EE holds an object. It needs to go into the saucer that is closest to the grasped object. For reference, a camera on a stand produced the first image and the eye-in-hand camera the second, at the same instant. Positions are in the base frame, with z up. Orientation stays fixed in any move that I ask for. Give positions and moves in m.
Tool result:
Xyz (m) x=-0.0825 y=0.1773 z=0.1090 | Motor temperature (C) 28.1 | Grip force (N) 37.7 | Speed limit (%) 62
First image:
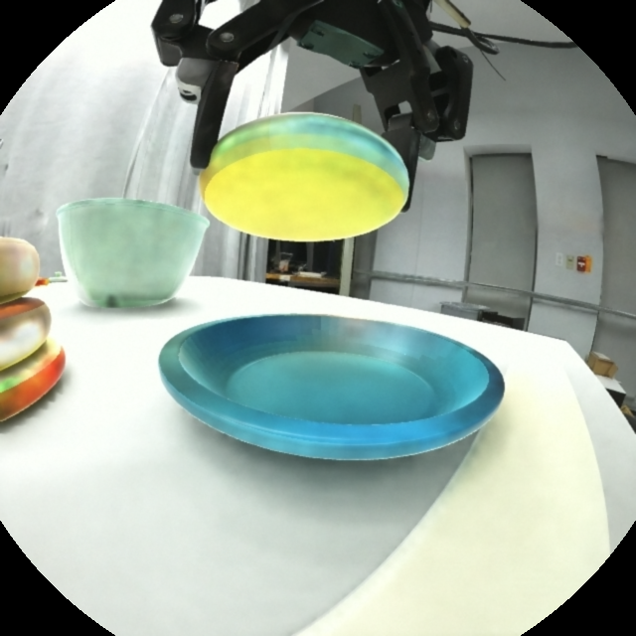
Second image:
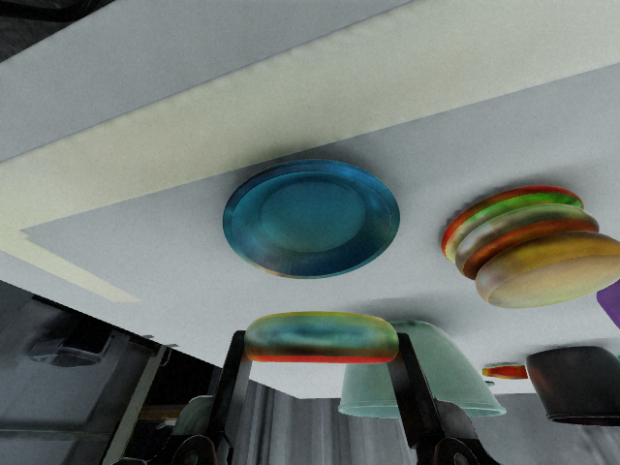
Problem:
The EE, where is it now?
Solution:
x=-0.0825 y=0.1773 z=0.1090
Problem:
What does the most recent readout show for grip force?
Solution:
37.7 N
